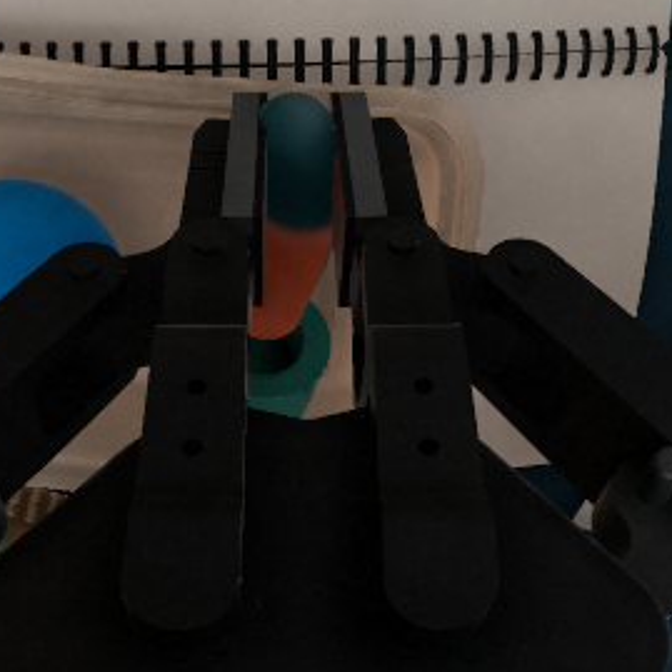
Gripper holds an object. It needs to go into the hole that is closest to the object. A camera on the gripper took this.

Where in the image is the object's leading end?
(261, 305)
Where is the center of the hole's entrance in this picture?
(261, 336)
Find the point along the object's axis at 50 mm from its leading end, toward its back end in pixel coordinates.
(307, 151)
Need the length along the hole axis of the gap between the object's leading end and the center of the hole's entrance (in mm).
16.0 mm
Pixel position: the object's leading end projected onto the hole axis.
(272, 302)
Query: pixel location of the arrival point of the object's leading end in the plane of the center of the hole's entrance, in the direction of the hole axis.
(251, 340)
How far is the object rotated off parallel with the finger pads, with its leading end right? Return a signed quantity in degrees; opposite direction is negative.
-10.2
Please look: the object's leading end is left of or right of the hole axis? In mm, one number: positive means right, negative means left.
-2.2
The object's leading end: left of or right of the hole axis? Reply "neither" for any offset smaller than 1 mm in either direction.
Left
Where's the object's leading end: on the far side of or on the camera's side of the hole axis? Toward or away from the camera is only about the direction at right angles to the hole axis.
Camera's side
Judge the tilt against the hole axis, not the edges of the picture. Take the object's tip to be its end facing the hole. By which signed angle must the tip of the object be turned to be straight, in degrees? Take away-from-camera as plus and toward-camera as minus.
+3.9°
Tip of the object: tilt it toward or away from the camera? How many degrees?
Away, 3.9°
